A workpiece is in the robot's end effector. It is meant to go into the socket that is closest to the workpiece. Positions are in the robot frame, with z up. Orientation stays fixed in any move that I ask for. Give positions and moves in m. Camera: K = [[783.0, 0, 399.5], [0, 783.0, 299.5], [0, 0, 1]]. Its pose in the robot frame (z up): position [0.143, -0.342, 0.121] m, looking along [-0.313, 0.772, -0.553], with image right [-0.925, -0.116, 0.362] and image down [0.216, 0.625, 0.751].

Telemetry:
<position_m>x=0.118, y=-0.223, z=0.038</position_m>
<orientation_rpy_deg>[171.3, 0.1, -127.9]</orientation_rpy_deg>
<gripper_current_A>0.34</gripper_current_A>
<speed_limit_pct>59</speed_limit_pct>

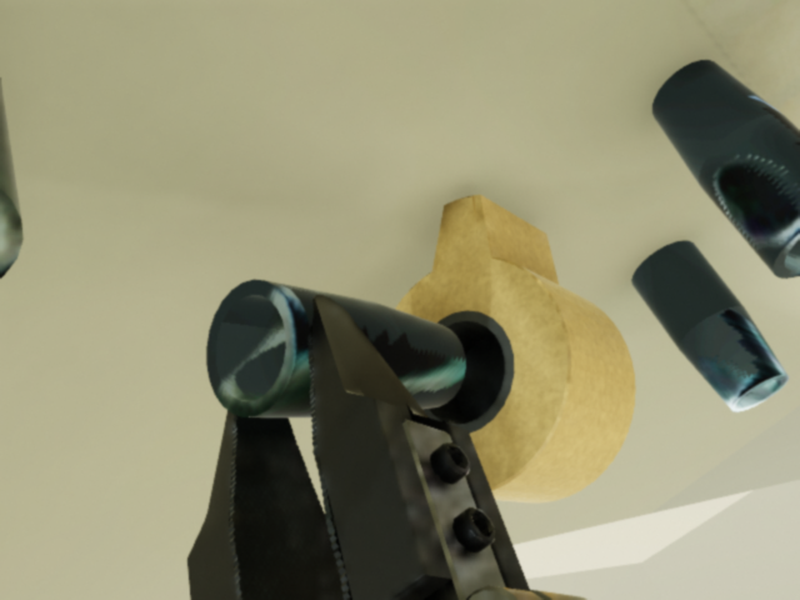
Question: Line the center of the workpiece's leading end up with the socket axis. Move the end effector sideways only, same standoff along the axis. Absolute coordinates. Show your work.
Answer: Now at x=0.118, y=-0.223, z=0.038
Move by x=-0.001, y=-0.001, z=0.002
x: 0.118 - 0.001 = 0.117
y: -0.223 - 0.001 = -0.224
z: 0.038 + 0.002 = 0.040
=> x=0.117, y=-0.224, z=0.040
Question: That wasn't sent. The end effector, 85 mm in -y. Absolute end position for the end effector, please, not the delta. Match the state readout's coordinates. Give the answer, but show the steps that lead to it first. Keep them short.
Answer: Now at x=0.118, y=-0.223, z=0.038
Move by x=0.000, y=-0.085, z=0.000
x: 0.118 + 0.000 = 0.118
y: -0.223 - 0.085 = -0.308
z: 0.038 + 0.000 = 0.038
=> x=0.118, y=-0.308, z=0.038
